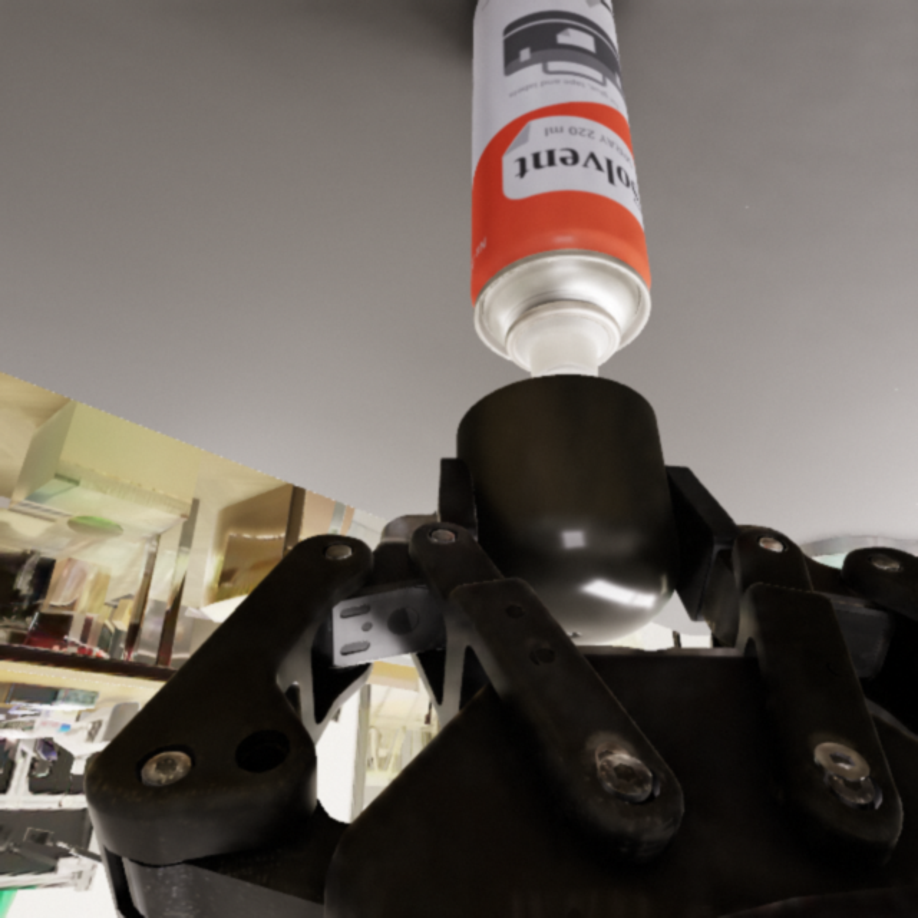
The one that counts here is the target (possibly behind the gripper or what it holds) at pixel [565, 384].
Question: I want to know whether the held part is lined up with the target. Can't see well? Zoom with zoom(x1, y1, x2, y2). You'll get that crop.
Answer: zoom(330, 250, 780, 700)
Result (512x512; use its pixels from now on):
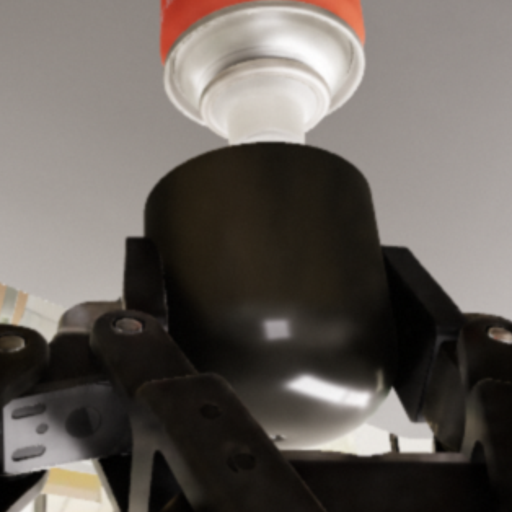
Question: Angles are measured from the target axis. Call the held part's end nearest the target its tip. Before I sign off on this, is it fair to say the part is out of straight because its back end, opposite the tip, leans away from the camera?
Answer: No
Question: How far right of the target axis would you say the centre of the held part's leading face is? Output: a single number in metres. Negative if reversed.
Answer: -0.003
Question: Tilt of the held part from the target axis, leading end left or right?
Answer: Left
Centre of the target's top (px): (267, 153)
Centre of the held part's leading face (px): (256, 213)
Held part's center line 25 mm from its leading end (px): (264, 309)
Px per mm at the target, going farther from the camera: 2.2
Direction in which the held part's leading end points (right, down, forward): [0.00, -0.84, 0.54]
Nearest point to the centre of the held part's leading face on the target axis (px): (271, 212)
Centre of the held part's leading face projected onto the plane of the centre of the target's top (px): (252, 153)
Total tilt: 6°
